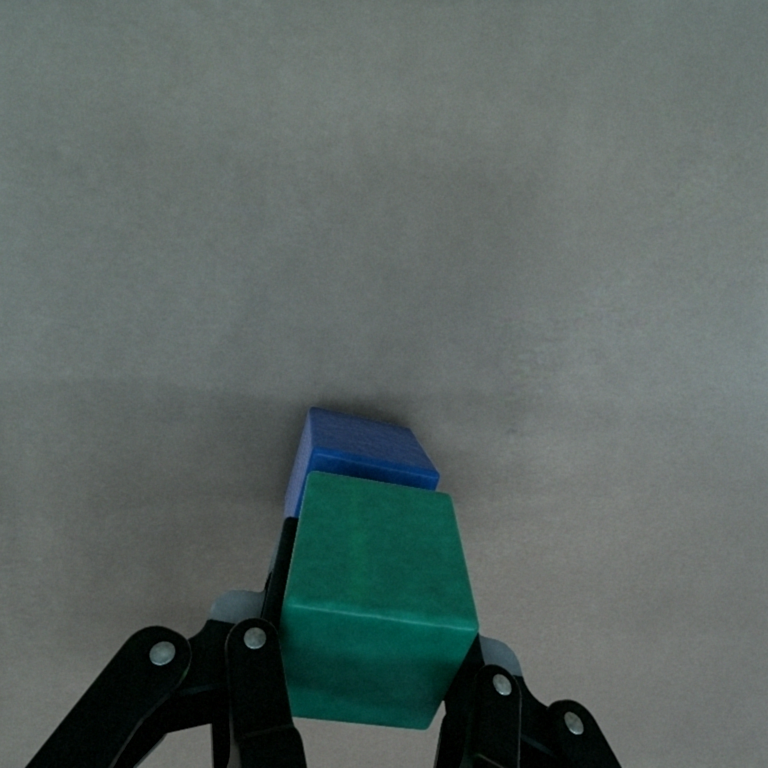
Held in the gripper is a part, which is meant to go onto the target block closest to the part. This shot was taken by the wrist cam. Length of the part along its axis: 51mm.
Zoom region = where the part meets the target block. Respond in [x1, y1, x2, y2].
[220, 398, 590, 768]
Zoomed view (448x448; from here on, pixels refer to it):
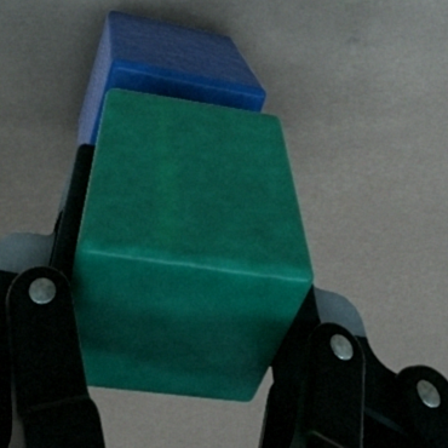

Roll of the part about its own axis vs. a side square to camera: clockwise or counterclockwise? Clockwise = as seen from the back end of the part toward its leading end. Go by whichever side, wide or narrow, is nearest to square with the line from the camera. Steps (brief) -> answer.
Across its leading end, its midline runs from [95, 150] to [257, 175]
Square to the camera, that would run from [94, 162] to [260, 163]
So it's rolled about 12° clockwise
Answer: clockwise

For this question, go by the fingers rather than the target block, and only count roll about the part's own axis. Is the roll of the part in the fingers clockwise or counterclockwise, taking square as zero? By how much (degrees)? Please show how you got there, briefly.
Across its leading end, its midline runs from [95, 150] to [257, 175]
Square in the fingers, that would run from [97, 143] to [254, 181]
So it's rolled about 6° counterclockwise
Answer: 6° counterclockwise

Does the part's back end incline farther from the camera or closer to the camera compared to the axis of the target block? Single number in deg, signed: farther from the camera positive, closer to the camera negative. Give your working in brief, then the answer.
Leading end at [177, 162]
50 mm back along its center line: [175, 333]
If it were straight, that would be at [210, 294]
The difference has a component of 33.3 px farther from the camera
At about 3.64 px/mm, that's 33.3 / 3.64 = 9.1 mm
Its back end leans asin(9.1 / 50) = 10° that way, so its leading end points closer to the camera
Answer: +10

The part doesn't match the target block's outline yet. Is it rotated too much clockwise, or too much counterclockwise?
It's rotated too much counterclockwise.

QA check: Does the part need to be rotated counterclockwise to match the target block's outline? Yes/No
No

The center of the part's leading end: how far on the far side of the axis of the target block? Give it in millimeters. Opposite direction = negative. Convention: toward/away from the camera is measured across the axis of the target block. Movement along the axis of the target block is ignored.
-0.3

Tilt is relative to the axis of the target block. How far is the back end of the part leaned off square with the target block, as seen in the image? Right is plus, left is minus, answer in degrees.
-11°

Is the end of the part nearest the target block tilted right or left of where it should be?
right

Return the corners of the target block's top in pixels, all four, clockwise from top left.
[113, 61], [269, 93], [224, 223], [74, 202]

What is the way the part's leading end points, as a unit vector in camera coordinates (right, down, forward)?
[-0.02, -0.47, 0.88]

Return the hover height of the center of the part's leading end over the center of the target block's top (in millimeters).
9.1

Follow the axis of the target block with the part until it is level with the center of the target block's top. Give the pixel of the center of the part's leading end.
[173, 146]

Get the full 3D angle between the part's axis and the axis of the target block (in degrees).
15
